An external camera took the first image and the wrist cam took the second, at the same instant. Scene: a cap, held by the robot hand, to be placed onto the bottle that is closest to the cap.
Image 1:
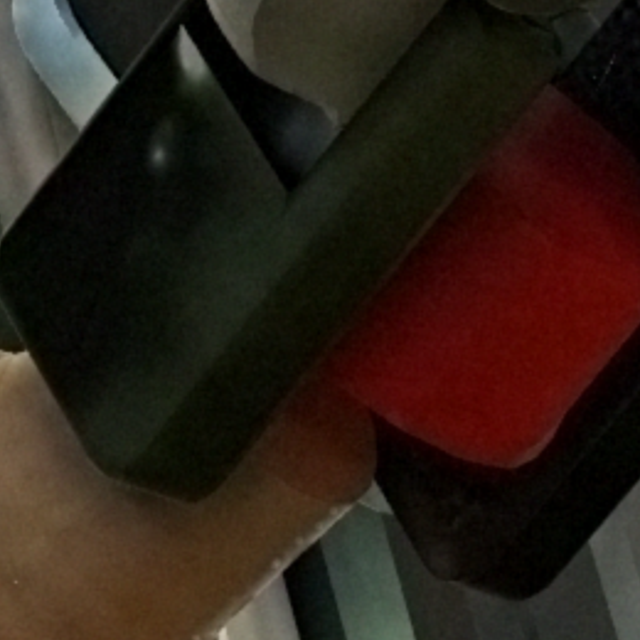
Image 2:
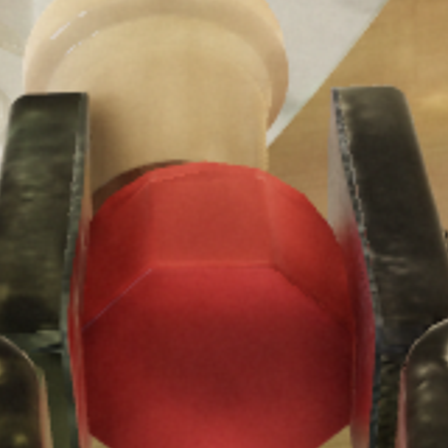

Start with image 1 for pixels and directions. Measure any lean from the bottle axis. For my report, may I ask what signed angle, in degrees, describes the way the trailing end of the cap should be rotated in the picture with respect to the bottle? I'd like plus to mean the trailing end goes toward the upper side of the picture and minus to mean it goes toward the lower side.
-14°
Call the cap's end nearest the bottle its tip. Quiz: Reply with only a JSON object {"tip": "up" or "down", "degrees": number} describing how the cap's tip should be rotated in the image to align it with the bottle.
{"tip": "up", "degrees": 14}
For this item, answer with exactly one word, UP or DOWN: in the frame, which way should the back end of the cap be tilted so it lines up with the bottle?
DOWN
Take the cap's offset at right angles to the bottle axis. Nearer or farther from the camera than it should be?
farther
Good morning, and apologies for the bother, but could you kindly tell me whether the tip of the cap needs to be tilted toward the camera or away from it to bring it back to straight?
Away
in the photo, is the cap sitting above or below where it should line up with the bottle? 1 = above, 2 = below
2
